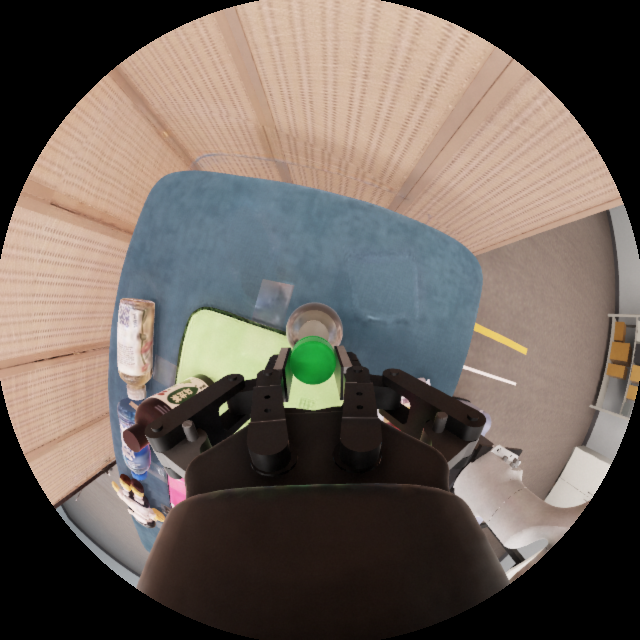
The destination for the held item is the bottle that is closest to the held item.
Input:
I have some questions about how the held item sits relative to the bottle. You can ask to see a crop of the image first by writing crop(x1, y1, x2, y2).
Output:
crop(260, 310, 360, 410)
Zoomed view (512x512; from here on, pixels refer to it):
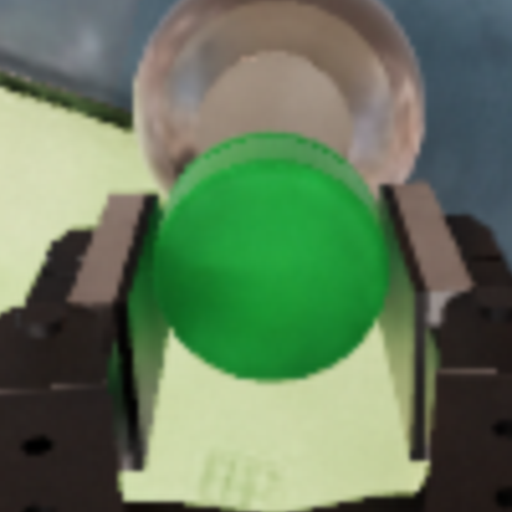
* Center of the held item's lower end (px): (270, 237)
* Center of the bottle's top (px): (274, 133)
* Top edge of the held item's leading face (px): (270, 129)
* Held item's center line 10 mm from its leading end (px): (271, 260)
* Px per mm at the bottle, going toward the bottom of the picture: 6.1
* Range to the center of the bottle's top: 18.9 cm
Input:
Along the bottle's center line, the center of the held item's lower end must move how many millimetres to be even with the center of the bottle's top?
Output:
Can't tell exactly from nearly end-on: probably 25 to 45 mm. A side view would settle it.
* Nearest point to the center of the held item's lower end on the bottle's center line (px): (270, 155)
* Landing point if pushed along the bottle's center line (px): (274, 202)
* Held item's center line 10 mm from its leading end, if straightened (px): (269, 252)
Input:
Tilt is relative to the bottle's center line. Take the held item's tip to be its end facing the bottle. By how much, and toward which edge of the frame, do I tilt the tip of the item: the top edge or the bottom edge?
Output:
6° toward the bottom edge
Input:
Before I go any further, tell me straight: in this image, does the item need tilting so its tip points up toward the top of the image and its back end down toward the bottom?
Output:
No
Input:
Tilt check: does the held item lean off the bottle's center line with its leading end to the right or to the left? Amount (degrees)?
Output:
1 degree left
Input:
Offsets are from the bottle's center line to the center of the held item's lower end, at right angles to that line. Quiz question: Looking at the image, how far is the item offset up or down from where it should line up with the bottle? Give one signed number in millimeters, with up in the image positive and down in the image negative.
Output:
-11 mm
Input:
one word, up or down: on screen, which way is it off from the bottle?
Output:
down
